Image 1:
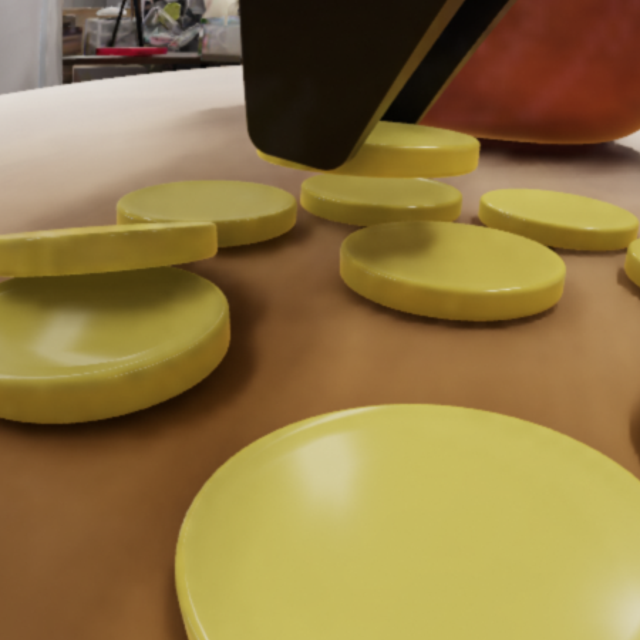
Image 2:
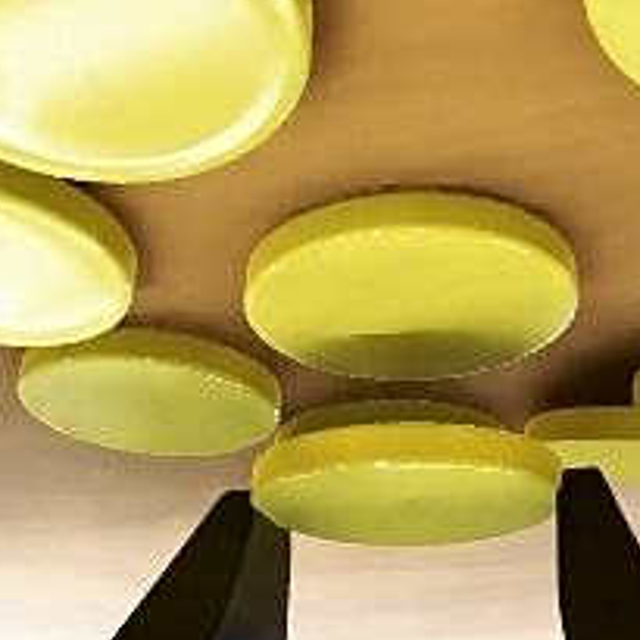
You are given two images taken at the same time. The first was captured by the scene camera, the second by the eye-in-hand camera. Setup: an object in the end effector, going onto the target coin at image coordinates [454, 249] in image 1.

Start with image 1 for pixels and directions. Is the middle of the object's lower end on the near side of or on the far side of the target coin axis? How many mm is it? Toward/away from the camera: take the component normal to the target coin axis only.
5.1 mm to the far side
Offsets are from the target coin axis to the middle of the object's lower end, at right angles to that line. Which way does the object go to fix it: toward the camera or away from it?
Toward the camera, 5.1 mm.
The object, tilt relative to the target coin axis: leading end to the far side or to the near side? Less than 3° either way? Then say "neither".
neither
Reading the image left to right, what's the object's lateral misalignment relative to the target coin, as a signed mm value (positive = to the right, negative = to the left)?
-12.1 mm
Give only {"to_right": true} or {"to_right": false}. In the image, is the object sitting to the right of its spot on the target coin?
{"to_right": false}
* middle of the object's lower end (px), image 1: (367, 158)
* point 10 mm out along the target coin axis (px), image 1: (463, 171)
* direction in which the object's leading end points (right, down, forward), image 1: [-0.12, 0.93, 0.34]
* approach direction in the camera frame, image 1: [-0.12, 0.93, 0.36]
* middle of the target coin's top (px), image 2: (411, 317)
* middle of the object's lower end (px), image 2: (408, 473)
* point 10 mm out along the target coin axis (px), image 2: (413, 427)
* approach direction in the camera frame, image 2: [0.02, -0.76, 0.65]
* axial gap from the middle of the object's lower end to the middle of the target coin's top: 9.7 mm
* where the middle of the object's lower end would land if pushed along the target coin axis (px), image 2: (407, 378)
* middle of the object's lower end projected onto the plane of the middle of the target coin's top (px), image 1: (362, 230)
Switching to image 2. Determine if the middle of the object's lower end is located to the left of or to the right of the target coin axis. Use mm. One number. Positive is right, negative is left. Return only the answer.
-0.4
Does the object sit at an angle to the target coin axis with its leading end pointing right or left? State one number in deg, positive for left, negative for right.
-1
